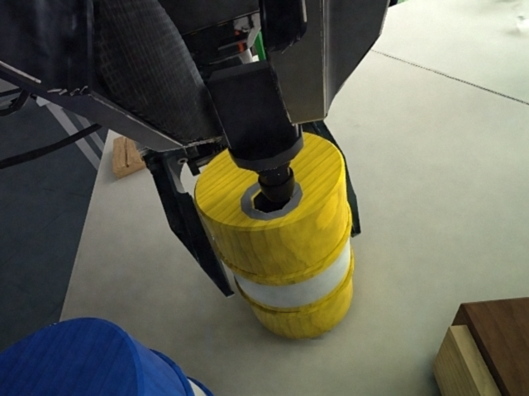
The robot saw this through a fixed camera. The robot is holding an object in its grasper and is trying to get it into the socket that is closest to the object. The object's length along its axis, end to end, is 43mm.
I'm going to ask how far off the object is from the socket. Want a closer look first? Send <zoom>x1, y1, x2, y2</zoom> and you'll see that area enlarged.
<zoom>210, 70, 380, 240</zoom>
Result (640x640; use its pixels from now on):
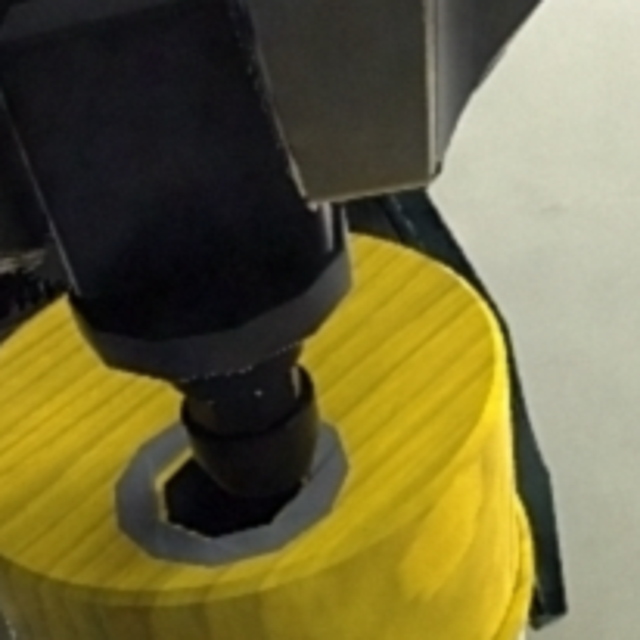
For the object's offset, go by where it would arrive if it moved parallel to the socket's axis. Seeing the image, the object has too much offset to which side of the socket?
The right
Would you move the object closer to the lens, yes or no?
No
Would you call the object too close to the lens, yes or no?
Yes
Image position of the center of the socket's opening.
(229, 477)
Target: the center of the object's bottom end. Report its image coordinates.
(264, 462)
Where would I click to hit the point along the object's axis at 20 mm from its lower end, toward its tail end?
(212, 282)
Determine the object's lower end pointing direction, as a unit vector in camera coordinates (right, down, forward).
[0.24, 0.70, 0.67]
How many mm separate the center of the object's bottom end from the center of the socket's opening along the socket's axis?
1.3 mm
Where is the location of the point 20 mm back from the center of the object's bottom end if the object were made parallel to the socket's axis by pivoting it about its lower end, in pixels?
(214, 279)
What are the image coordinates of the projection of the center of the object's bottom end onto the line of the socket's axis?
(226, 467)
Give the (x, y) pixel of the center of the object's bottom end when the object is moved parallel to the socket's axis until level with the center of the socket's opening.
(267, 472)
